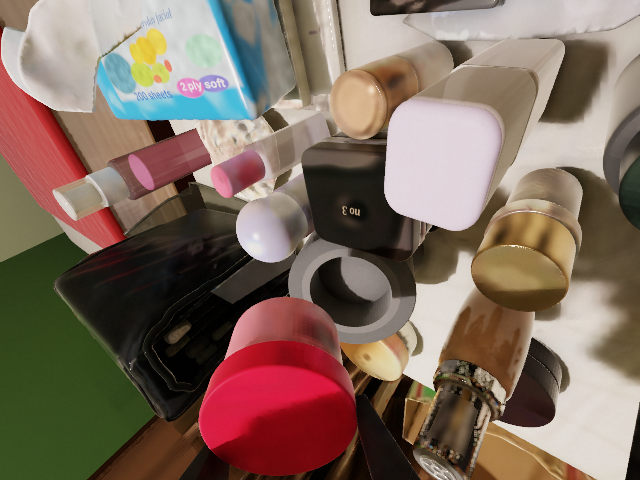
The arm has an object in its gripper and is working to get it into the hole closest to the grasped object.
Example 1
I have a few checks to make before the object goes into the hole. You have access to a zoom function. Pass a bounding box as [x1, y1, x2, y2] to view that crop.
[130, 140, 470, 480]
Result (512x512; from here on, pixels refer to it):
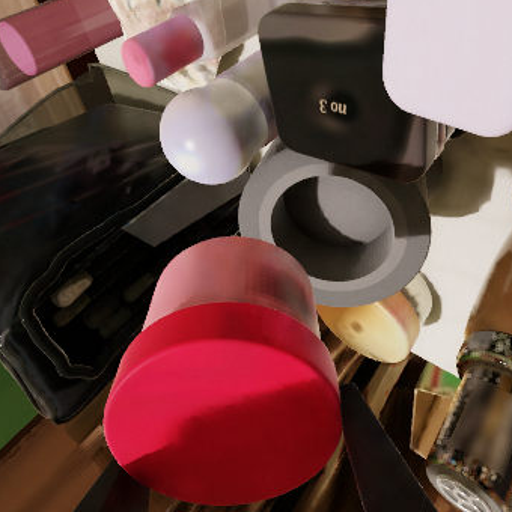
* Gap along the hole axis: 61.4 mm
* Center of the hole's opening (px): (330, 231)
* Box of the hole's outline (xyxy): [270, 175, 394, 281]
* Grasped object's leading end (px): (235, 301)
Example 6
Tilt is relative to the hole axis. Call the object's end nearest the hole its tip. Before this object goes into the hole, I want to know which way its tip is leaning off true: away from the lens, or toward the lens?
Away from the lens
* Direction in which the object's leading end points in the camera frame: [-0.05, -0.39, 0.92]
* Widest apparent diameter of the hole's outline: 125 px
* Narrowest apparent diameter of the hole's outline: 104 px
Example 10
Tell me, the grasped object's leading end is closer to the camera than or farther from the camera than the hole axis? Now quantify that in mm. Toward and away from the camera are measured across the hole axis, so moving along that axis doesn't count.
Closer, 4.5 mm
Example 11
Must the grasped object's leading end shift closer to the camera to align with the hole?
No
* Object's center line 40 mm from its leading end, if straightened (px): (183, 415)
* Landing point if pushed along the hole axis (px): (279, 203)
